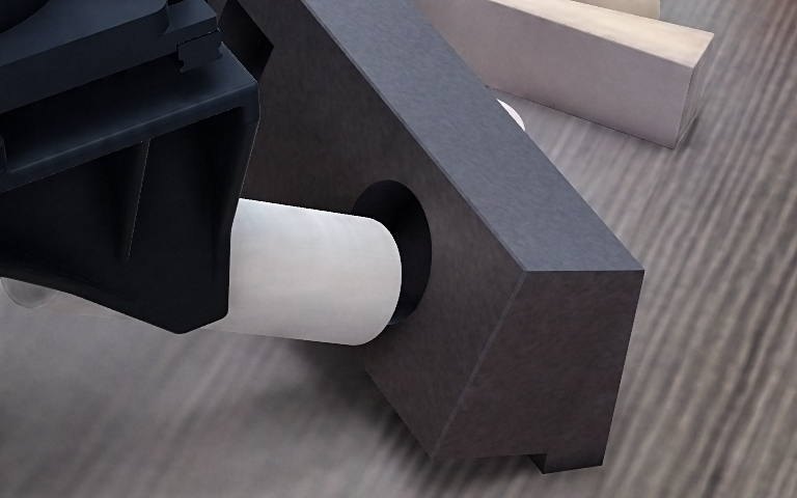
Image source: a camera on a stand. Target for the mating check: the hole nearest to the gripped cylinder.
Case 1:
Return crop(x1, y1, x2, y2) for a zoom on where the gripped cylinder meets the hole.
crop(170, 100, 490, 420)
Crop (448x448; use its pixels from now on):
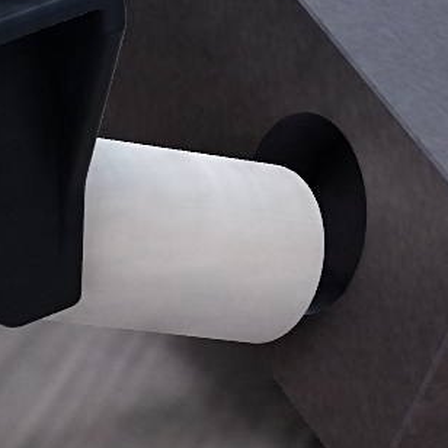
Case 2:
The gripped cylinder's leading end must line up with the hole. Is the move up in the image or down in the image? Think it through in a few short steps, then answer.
Leading end at (264, 254), hole at (303, 213)
Gap along the axis ≈ 5.2 mm
Pushed straight in, it lands at (290, 253)
Its miss has a component of 40.4 px down in the image
Scale that way ≈ 6.14 px/mm
Offset = 40.4 / 6.14 = 6.6 mm
Answer: up
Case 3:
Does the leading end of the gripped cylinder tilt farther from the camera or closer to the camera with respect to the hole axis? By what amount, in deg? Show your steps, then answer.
If it were straight, the gripped cylinder would be seen about 53° from end-on
It's seen about 49° from end-on
Its rear end leans 53 - 49 = 4° closer to the camera, so its leading end points farther from the camera
Answer: farther, 4°
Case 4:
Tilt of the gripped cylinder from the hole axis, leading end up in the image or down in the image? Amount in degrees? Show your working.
Leading end at (264, 254)
30 mm back along its center line: (121, 235)
If it were straight, that would be at (112, 255)
The difference has a component of 20.6 px up in the image
At about 6.35 px/mm, that's 20.6 / 6.35 = 3.2 mm
Its rear end leans asin(3.2 / 30) = 6° that way, so its leading end points down in the image
Answer: down, 6°
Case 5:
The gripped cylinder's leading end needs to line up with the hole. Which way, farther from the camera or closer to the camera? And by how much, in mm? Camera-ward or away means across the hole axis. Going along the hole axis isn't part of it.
closer, 3.6 mm
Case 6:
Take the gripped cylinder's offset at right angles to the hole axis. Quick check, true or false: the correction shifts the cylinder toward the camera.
True
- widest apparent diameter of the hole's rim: 202 px
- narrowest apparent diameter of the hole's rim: 123 px
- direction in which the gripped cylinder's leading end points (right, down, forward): [0.74, 0.11, 0.66]
